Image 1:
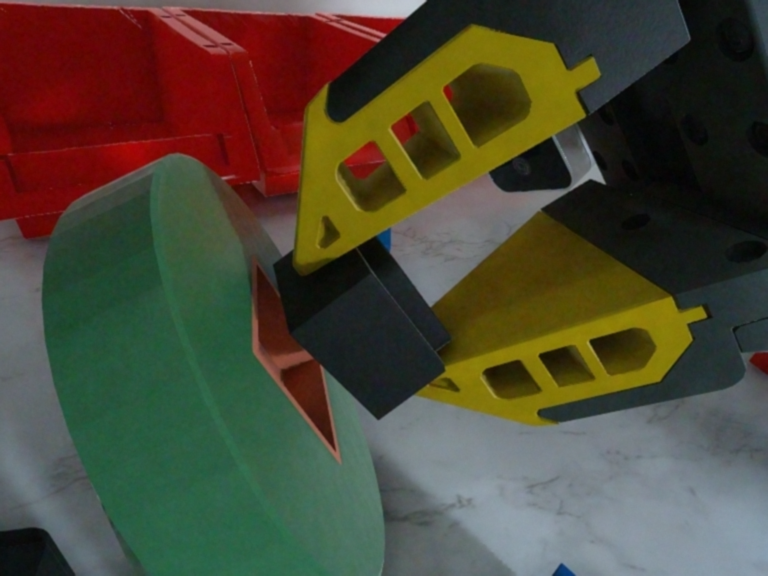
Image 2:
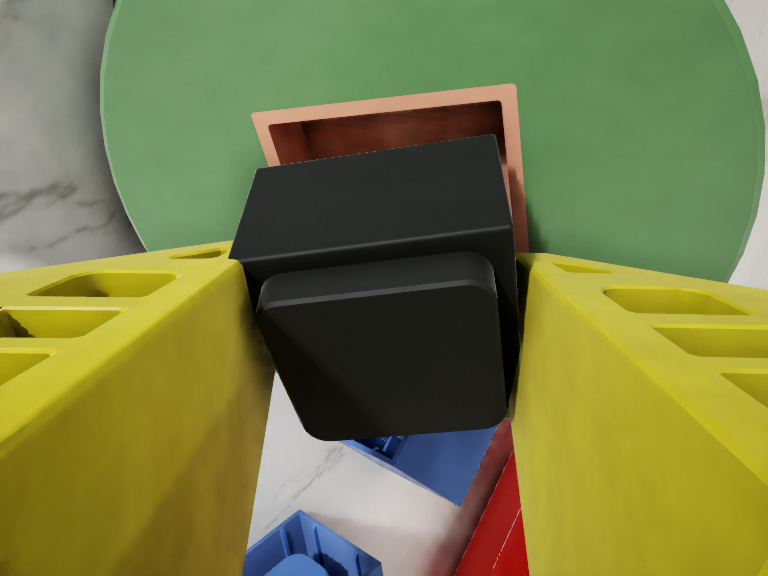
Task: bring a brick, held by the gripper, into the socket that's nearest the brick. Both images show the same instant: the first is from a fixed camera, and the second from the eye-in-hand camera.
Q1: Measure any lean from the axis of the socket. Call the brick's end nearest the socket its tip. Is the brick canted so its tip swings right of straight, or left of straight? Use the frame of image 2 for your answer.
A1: Left
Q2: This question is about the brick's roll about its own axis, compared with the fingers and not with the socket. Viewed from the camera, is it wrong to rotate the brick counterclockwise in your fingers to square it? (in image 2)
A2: Yes
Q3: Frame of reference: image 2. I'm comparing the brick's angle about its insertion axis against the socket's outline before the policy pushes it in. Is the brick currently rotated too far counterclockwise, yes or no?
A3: No.
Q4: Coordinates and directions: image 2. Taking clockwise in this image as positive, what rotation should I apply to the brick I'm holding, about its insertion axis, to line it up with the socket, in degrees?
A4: -2°
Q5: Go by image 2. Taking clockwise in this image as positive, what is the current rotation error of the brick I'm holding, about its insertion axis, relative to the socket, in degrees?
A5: +2°
